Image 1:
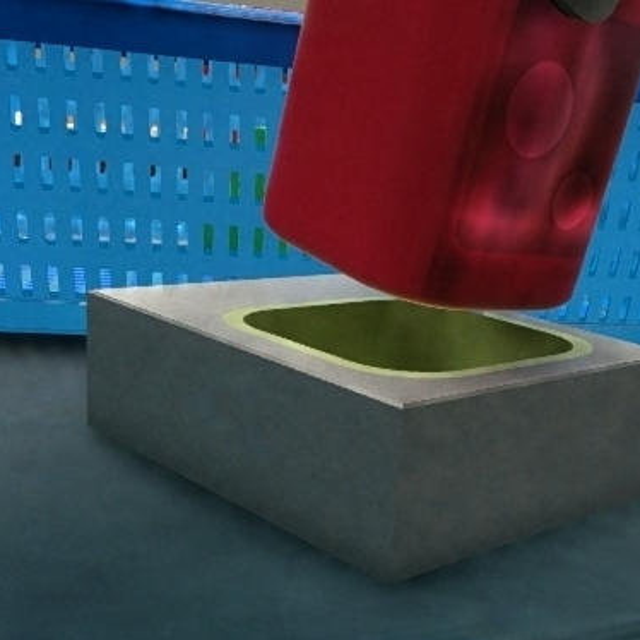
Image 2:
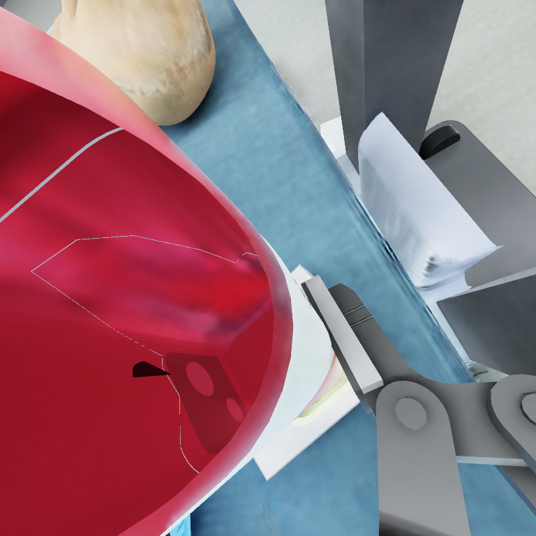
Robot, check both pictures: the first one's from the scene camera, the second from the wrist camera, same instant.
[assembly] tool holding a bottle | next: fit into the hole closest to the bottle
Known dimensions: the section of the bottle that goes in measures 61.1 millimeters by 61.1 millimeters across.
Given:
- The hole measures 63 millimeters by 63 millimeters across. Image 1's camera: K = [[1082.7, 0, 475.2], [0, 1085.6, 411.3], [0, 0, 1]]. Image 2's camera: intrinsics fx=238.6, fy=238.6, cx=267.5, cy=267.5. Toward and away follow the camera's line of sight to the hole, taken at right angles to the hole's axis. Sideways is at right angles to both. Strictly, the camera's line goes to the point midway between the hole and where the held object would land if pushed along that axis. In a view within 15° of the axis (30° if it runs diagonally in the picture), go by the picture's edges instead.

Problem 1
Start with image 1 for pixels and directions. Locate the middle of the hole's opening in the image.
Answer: (409, 330)

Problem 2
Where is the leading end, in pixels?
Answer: (415, 270)

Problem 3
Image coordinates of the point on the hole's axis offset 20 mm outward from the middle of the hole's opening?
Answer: (416, 243)

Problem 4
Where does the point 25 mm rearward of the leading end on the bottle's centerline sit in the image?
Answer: (443, 163)

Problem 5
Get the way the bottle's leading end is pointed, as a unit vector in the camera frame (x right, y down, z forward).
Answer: [-0.27, 0.91, 0.32]

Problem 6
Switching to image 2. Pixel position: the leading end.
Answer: (282, 356)

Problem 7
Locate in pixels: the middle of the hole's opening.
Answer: (295, 355)

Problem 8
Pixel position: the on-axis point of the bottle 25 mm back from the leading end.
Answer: (270, 354)

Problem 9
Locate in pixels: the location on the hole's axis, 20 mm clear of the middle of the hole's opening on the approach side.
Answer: (286, 359)

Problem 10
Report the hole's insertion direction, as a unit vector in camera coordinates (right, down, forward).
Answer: [0.38, 0.20, 0.90]

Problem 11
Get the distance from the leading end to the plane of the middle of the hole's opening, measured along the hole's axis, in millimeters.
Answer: 13.3

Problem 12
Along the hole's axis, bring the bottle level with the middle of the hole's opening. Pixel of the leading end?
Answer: (288, 353)

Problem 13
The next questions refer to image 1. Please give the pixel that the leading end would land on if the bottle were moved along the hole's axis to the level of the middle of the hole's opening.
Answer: (411, 326)

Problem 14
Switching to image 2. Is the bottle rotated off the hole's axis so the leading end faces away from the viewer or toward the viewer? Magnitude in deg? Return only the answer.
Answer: 8° away

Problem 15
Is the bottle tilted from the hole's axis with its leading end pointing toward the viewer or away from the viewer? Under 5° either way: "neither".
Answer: Away

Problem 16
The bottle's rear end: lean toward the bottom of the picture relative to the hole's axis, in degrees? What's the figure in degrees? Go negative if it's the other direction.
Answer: -7

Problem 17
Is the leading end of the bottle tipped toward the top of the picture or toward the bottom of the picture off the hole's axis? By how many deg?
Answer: 7° down

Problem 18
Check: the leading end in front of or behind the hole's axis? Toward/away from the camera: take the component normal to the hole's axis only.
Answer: Behind

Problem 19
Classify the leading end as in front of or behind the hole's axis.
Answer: Behind
